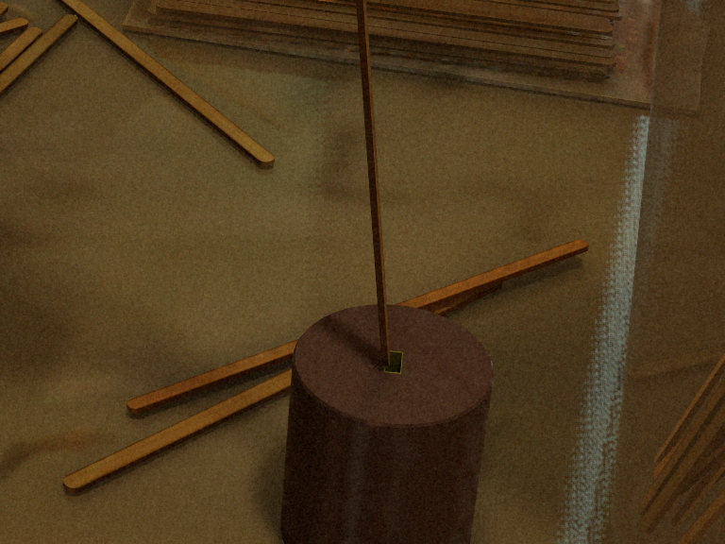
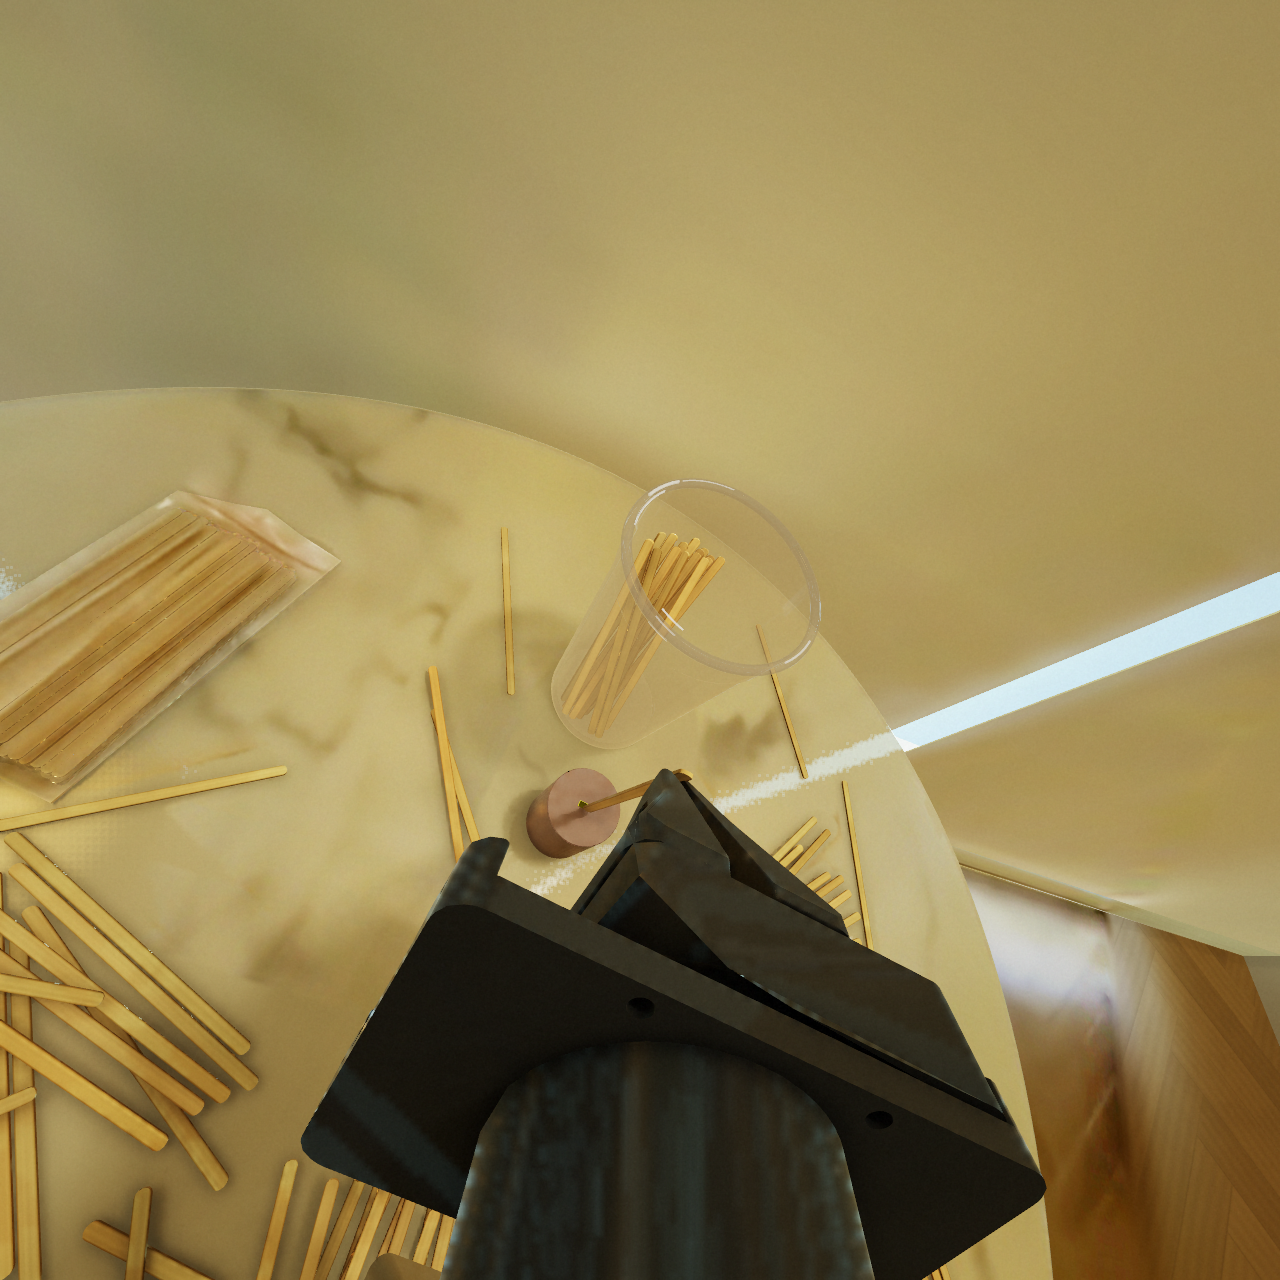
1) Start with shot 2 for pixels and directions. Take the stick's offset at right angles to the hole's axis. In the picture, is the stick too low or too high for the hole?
It's too low in the picture.
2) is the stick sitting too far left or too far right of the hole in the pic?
too far right
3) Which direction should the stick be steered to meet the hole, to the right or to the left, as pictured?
It should be steered to the left.
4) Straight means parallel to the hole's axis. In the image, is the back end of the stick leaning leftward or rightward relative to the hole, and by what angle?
Leftward, 5.1°
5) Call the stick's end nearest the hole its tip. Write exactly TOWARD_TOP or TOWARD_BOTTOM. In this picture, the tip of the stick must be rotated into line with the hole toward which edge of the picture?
TOWARD_BOTTOM
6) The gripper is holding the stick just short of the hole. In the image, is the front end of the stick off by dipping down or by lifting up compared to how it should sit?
up
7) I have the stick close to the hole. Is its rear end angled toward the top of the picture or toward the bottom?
Bottom
